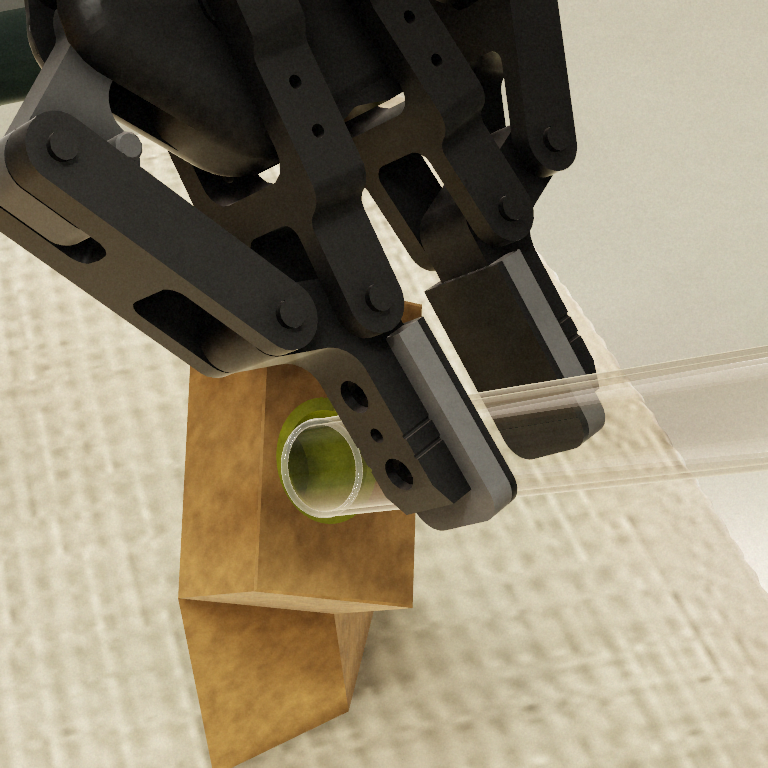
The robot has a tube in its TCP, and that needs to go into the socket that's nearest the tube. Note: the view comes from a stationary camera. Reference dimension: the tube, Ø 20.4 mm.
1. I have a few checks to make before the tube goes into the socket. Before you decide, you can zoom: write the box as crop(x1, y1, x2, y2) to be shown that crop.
crop(150, 240, 610, 700)
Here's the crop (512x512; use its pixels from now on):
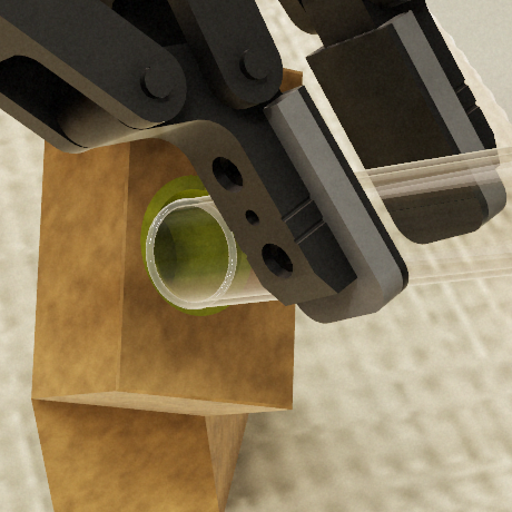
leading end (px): [189, 254]
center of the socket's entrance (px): [197, 245]
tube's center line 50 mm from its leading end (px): [368, 229]
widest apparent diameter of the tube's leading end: 111 px
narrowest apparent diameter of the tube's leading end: 88 px
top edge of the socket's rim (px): [188, 189]
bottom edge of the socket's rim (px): [206, 301]
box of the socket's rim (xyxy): [152, 189, 241, 301]
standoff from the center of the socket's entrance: 8 mm
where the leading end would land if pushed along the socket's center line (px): [162, 258]
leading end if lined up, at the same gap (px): [224, 241]
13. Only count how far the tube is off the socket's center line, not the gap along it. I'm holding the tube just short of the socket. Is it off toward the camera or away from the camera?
It's off toward the camera.
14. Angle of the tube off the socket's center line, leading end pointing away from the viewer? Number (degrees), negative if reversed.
+0.8
